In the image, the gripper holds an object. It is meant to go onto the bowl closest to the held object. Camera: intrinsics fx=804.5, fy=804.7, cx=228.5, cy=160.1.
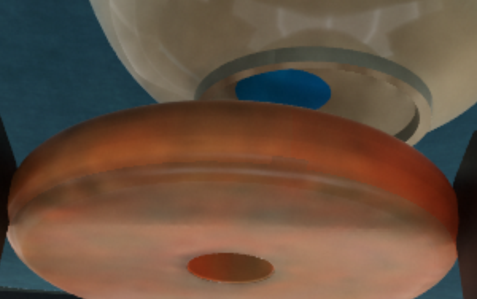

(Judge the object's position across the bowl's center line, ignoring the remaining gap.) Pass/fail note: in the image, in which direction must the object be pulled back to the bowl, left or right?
Right
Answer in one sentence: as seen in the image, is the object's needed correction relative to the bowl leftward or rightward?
Its needed correction is rightward.
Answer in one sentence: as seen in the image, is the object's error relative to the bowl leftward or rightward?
Its error is leftward.
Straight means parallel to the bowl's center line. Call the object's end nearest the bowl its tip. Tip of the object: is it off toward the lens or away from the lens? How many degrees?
Away from the lens, 4°
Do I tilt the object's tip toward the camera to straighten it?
Yes.
